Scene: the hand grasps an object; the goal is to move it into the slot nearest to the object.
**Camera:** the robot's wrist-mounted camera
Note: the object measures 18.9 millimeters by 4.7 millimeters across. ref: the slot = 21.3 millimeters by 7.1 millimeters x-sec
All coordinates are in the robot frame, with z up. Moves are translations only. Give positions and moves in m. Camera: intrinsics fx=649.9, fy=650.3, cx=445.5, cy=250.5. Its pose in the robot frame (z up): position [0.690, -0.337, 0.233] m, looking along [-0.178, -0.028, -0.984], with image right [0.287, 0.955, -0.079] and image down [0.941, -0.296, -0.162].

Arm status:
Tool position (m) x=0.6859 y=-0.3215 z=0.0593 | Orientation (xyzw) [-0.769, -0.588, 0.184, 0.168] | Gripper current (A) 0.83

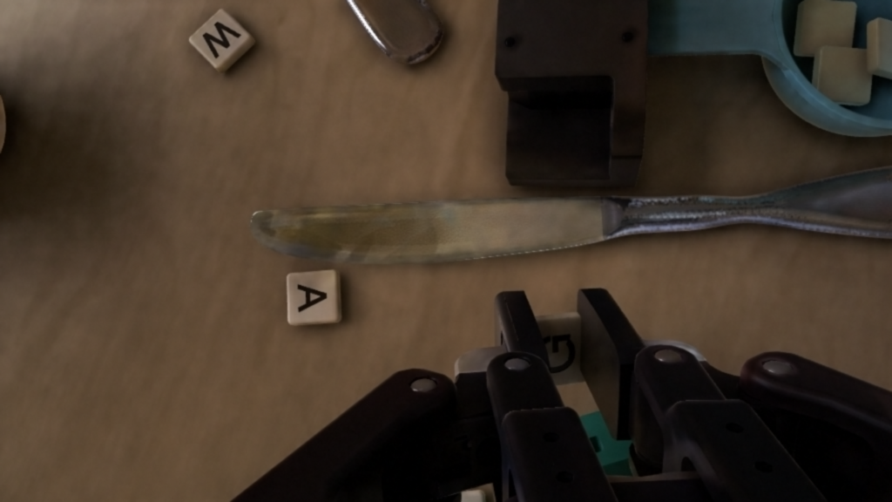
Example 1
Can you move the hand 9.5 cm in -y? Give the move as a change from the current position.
x=0.0000 y=-0.0950 z=0.0000
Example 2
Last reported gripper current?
0.83 A
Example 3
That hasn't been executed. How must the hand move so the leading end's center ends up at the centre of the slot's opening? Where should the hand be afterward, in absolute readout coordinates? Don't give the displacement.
x=0.7055 y=-0.3234 z=0.0486
